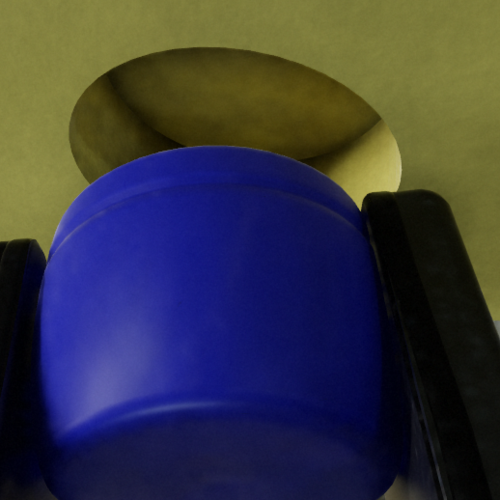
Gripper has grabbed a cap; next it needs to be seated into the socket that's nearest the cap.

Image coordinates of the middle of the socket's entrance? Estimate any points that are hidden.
[229, 167]

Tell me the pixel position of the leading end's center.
[209, 244]

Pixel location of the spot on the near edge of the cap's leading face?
[224, 135]

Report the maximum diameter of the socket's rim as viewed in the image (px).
335

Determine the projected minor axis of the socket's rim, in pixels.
202

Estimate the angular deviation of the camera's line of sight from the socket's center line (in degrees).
54

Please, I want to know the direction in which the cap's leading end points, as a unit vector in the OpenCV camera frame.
[0.00, -0.73, 0.68]

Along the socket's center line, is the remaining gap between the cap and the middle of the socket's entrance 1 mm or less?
No

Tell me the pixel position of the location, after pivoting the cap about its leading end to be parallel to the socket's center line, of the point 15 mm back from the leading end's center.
[183, 392]

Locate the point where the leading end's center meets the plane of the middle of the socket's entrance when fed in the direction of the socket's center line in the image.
[224, 165]

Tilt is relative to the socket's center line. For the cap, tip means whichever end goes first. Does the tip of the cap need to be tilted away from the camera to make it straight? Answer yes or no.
no

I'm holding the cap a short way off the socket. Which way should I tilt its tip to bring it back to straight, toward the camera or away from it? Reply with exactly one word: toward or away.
toward

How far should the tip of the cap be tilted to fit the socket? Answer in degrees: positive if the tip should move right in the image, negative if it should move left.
+10°
